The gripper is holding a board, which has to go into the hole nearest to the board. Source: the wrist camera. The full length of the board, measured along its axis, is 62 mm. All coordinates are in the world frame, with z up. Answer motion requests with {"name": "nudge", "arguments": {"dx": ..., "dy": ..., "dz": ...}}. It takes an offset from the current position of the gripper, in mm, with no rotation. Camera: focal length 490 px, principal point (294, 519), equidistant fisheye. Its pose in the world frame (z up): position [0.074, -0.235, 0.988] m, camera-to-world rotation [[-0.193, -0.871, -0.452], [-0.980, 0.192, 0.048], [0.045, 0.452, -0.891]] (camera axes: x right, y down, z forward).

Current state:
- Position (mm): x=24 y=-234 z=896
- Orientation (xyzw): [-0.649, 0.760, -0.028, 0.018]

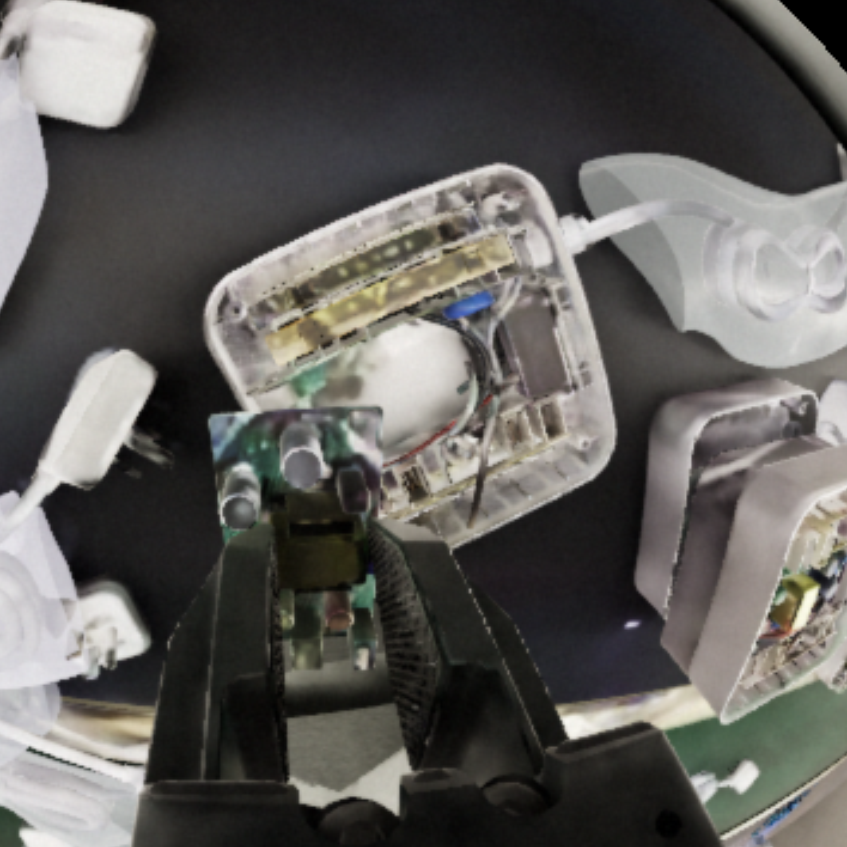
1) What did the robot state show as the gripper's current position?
x=24 y=-234 z=896
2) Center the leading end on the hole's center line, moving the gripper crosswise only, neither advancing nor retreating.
{"name": "nudge", "arguments": {"dx": 0, "dy": -3, "dz": 4}}
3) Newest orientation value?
[-0.649, 0.760, -0.028, 0.018]
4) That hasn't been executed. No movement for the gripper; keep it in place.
{"name": "nudge", "arguments": {"dx": 0, "dy": 0, "dz": 0}}
